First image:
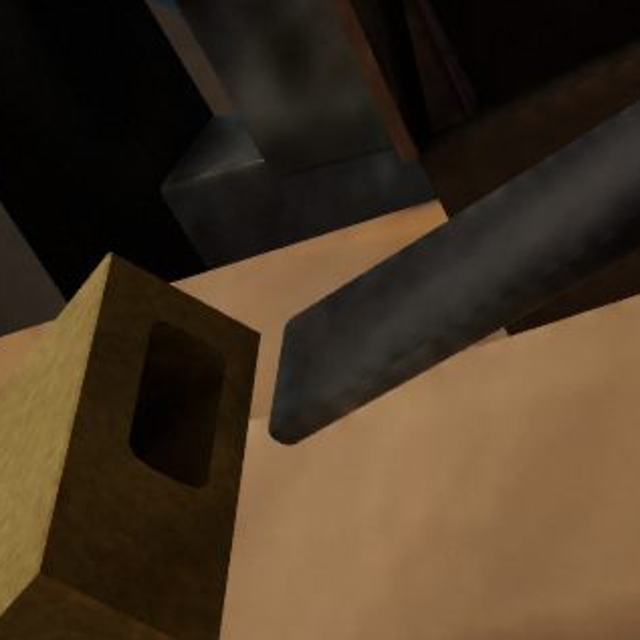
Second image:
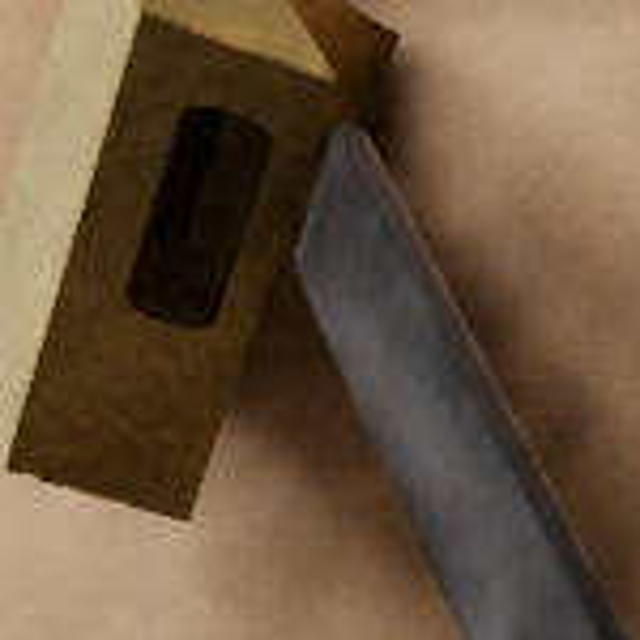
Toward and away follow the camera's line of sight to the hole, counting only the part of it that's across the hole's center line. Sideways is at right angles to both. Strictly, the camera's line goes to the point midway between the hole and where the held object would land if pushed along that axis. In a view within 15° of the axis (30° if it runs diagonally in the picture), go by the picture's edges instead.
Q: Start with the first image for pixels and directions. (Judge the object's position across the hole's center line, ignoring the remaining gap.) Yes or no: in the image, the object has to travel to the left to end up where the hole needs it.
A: Yes
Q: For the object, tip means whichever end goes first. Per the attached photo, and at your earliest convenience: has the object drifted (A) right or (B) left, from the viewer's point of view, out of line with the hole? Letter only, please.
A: A
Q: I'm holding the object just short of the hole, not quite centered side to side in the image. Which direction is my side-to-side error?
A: Rightward.
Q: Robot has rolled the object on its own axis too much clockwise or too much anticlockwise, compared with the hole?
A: anticlockwise
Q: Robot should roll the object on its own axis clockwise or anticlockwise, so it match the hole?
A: clockwise
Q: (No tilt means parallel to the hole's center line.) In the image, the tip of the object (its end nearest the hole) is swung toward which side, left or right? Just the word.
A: left
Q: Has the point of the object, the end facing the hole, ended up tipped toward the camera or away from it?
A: Away from it
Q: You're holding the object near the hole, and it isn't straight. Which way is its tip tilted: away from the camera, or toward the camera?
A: away
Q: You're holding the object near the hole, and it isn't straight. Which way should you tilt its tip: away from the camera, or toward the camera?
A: toward
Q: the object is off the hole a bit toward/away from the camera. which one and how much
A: away, 8.4 mm
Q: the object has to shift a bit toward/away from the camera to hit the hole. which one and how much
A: toward, 8.4 mm
